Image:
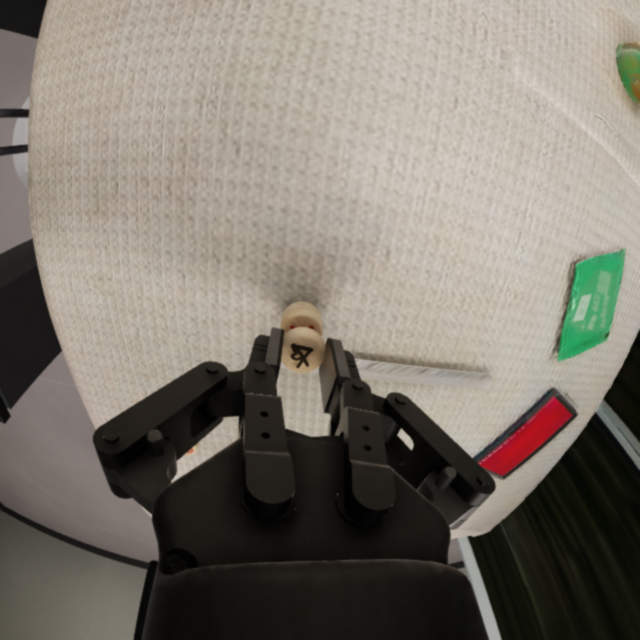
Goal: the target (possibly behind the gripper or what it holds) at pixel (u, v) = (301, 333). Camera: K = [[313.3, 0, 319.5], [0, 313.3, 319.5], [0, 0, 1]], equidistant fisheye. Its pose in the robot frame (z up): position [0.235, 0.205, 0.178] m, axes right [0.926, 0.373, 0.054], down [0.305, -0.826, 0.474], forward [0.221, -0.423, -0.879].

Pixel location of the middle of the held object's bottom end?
(302, 344)
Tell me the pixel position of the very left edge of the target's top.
(281, 333)
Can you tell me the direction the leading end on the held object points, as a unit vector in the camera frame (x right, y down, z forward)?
[-0.06, -0.45, 0.89]
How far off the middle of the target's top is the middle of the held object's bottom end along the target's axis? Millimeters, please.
9.7 mm
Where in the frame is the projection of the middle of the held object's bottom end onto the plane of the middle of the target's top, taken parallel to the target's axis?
(301, 335)
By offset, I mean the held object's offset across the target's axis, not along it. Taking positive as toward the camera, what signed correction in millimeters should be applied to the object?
+1.7 mm
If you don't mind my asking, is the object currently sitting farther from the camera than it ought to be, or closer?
farther
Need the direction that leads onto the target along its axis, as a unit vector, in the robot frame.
[0.00, 0.00, -1.00]
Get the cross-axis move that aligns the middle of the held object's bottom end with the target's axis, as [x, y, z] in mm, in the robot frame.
[-0.8, 1.6, 0.0]
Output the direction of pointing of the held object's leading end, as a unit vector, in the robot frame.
[0.01, -0.03, -1.00]
